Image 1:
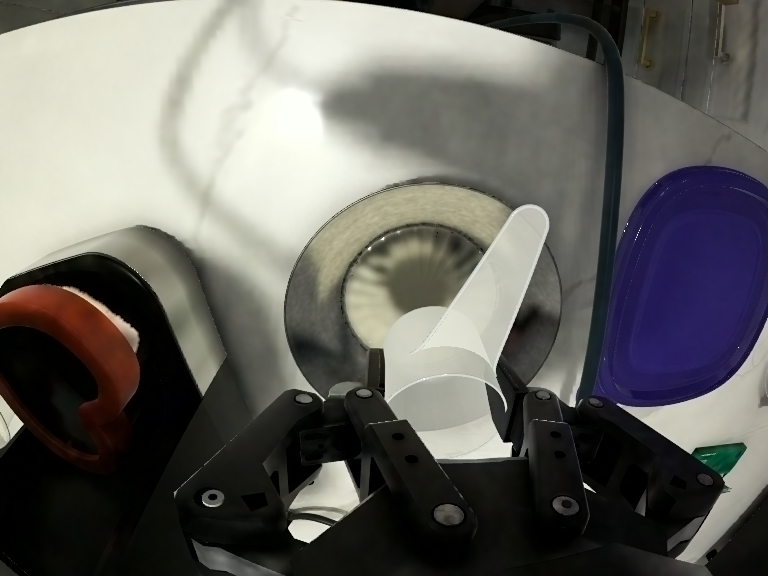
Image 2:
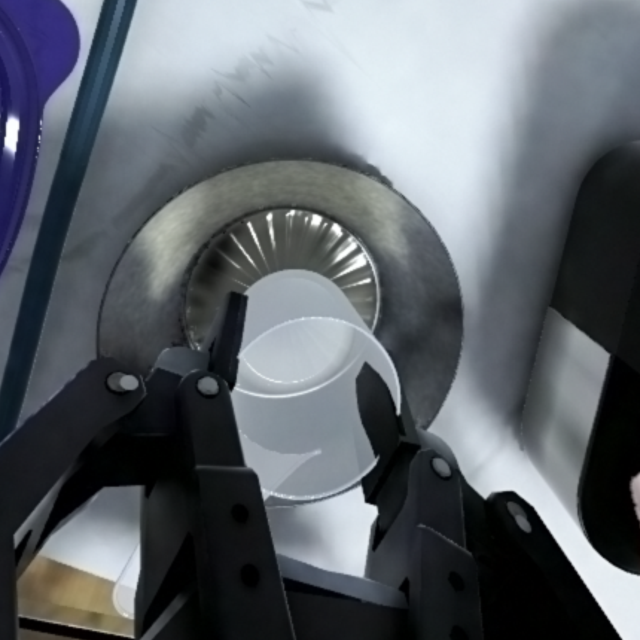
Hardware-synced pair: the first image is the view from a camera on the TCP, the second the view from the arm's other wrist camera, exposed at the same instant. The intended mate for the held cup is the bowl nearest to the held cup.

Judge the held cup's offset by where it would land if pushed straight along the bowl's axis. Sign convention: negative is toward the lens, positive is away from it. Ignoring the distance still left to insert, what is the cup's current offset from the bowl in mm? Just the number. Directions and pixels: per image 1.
6.2
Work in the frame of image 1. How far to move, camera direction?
6.2 mm toward the camera.
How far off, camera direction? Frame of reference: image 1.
6.2 mm too far from the camera.
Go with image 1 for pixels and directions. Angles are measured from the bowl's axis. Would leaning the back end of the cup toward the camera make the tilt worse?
No
